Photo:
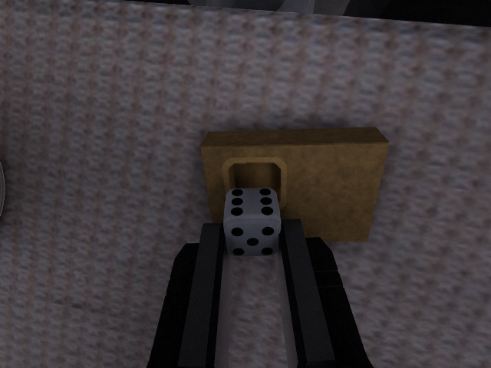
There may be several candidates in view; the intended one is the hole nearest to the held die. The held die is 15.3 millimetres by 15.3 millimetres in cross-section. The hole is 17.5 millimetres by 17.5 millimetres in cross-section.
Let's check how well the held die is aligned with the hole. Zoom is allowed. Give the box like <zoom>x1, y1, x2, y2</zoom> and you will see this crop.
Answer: <zoom>190, 140, 310, 260</zoom>
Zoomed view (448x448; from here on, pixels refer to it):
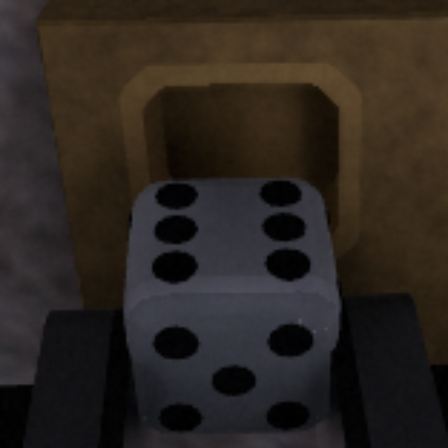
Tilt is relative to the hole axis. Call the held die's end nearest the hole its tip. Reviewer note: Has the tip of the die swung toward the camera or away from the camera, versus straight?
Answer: The tip has swung 5.0° toward the camera.
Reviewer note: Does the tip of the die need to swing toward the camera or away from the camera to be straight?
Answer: The tip needs to swing 5.0° away from the camera.
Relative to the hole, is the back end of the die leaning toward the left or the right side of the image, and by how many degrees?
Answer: Toward the right side, 6.8 degrees
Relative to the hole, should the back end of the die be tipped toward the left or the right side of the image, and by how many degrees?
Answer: Toward the left side, 6.8 degrees
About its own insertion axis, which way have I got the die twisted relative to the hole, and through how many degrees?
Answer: Clockwise, through 2.7 degrees.
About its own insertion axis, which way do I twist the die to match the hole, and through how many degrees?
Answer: Counterclockwise, through 2.7 degrees.
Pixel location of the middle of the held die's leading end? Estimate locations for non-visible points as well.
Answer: [228, 238]
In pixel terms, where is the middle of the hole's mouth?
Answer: [242, 169]
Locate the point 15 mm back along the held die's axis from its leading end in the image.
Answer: [233, 377]
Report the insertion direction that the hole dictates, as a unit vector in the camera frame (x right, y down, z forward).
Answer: [0.10, -0.52, 0.85]
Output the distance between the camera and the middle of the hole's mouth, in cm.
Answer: 9.2 cm
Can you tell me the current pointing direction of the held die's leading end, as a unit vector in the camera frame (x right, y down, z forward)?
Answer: [-0.01, -0.60, 0.80]
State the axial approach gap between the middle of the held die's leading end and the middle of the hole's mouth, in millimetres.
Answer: 11 mm
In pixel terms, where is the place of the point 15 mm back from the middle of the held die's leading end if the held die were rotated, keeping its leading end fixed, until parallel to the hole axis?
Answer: [210, 362]
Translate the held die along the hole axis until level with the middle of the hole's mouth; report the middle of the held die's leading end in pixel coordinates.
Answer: [238, 170]
